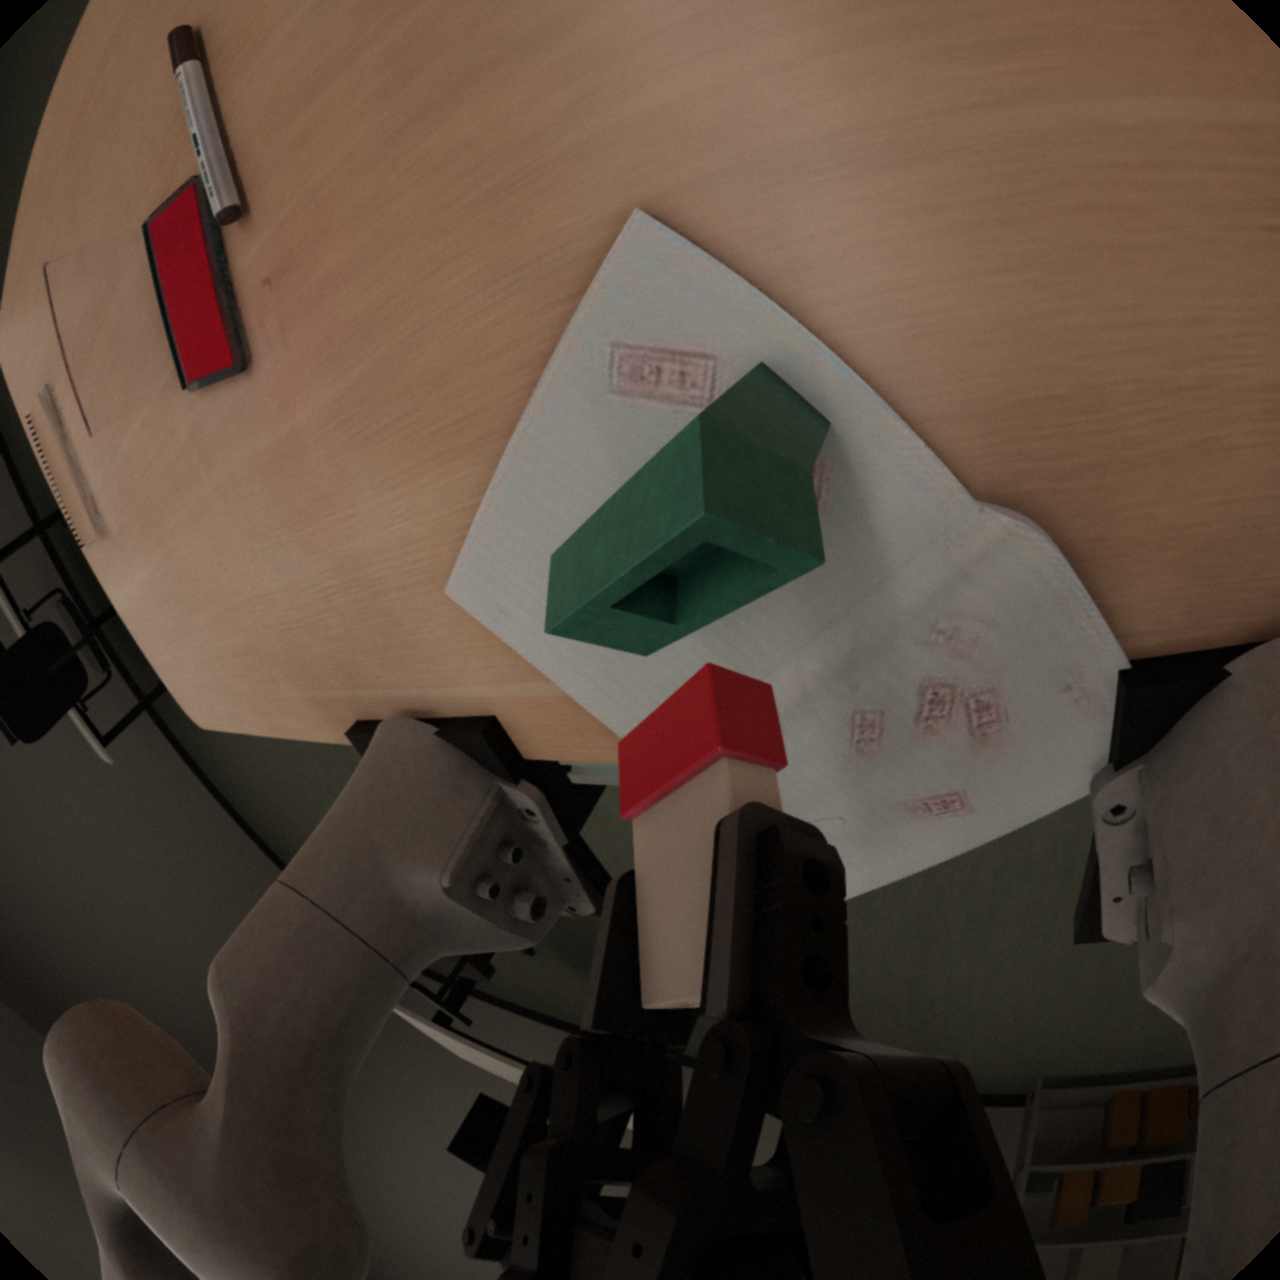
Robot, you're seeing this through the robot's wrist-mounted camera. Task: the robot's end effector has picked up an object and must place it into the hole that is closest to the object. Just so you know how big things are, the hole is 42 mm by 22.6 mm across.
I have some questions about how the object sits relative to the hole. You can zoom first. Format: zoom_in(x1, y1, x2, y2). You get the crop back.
zoom_in(410, 420, 920, 930)
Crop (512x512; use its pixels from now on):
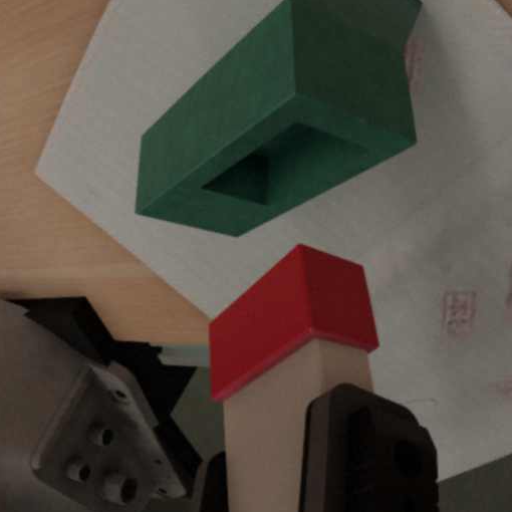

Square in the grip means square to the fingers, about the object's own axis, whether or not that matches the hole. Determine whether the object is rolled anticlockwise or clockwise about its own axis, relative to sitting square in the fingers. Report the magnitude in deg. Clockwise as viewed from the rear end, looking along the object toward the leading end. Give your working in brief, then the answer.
Across its leading end, its midline runs from x=248, y=286 to x=312, y=305
Square in the fingers, that would run from x=248, y=286 to x=313, y=304
So it's rolled about 1° clockwise
Answer: 1 degree clockwise

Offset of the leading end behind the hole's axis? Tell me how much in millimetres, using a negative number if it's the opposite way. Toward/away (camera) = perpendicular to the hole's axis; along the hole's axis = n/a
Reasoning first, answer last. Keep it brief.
Leading end at x=281, y=296, hole at x=280, y=169
Gap along the axis ≈ 32.4 mm
Pushed straight in, it lands at x=279, y=170
Its miss has a component of 0.9 px away from the viewer
Scale that way ≈ 1.76 px/mm
Offset = 0.9 / 1.76 = 0.5 mm
Answer: 0.5

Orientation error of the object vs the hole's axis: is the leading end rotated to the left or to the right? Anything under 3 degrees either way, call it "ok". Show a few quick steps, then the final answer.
Leading end at x=281, y=296
30 mm back along its center line: x=295, y=416
If it were straight, that would be at x=282, y=425
The difference has a component of 12.4 px to the right
At about 4.65 px/mm, that's 12.4 / 4.65 = 2.7 mm
Its rear end leans asin(2.7 / 30) = 5° that way, so its leading end points to the left
Answer: Left

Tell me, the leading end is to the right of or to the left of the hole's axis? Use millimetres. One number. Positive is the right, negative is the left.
-0.2

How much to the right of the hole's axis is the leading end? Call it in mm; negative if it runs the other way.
-0.2

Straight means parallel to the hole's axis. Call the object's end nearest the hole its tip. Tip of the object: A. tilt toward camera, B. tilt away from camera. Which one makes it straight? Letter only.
A

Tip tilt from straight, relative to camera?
18° away from the camera.

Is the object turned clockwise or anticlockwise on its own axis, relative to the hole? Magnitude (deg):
0 degrees
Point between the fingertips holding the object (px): x=298, y=466
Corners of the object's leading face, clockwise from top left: x=207, y=323, x=299, y=240, x=364, y=264, x=268, y=339
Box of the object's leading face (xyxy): [207, 240, 364, 339]
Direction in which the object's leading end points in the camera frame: [-0.05, -0.77, 0.63]
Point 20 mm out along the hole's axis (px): x=282, y=245
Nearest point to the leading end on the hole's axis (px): x=282, y=295
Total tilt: 18 degrees
